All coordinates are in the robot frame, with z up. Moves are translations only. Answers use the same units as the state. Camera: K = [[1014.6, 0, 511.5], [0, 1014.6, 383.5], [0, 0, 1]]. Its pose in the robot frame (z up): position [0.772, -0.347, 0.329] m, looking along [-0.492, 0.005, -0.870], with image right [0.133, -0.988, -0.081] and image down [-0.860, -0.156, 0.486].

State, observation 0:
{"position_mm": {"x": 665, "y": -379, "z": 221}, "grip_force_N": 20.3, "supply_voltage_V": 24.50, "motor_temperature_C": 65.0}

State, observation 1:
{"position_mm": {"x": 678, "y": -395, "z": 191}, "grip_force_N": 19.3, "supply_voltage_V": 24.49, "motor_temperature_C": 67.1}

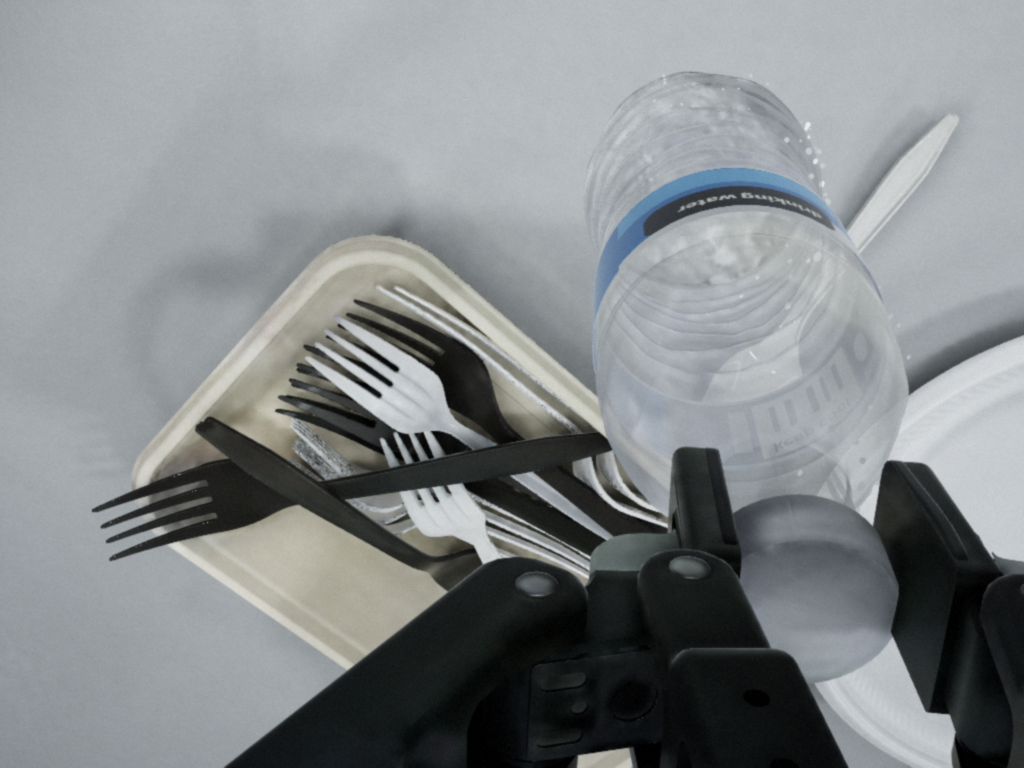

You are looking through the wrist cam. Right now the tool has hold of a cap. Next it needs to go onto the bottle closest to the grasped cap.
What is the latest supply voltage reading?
24.49 V

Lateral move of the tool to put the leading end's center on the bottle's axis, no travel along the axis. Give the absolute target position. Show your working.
Now at {"x": 678, "y": -395, "z": 191}
Move by {"x": 5, "y": 2, "z": 0}
x: 678 + 5 = 683
y: -395 + 2 = -393
z: 191 + 0 = 191
Final answer: {"x": 683, "y": -393, "z": 191}

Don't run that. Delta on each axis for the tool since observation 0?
{"x": 13, "y": -16, "z": -30}
